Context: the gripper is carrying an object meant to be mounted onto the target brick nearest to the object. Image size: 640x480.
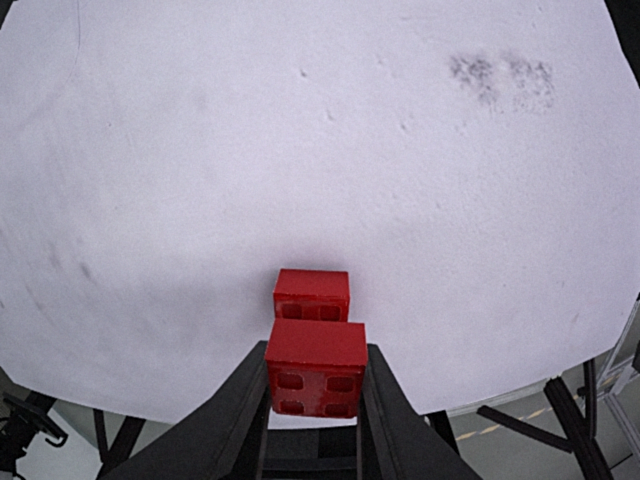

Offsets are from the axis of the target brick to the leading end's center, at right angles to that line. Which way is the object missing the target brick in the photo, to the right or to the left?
It's missing it to the right.
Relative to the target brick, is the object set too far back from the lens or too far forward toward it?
Too far forward toward the lens, 3.2 mm.
